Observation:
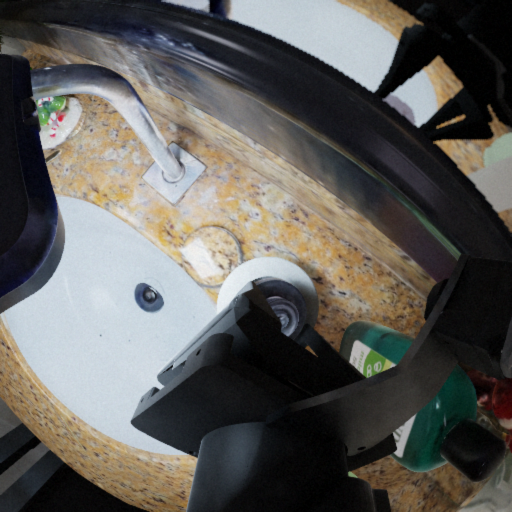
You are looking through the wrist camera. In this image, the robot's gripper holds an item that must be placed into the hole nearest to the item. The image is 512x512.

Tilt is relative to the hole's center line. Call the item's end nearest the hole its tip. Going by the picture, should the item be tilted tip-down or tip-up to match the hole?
tip-down
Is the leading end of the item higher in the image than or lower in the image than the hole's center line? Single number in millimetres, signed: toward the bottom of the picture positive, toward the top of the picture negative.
0
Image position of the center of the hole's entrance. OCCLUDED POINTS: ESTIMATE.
(268, 308)
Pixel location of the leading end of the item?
(271, 313)
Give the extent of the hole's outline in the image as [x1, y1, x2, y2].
[236, 276, 300, 339]
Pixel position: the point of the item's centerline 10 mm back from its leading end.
(275, 317)
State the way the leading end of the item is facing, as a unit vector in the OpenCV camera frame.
[-0.26, -0.03, 0.97]
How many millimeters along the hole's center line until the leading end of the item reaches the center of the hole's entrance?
Hard to tell from nearly end-on: about 7 to 28 mm. A side view would settle it.
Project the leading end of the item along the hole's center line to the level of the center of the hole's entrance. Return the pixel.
(268, 308)
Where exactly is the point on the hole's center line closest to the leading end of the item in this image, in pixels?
(271, 313)
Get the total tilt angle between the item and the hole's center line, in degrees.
14°
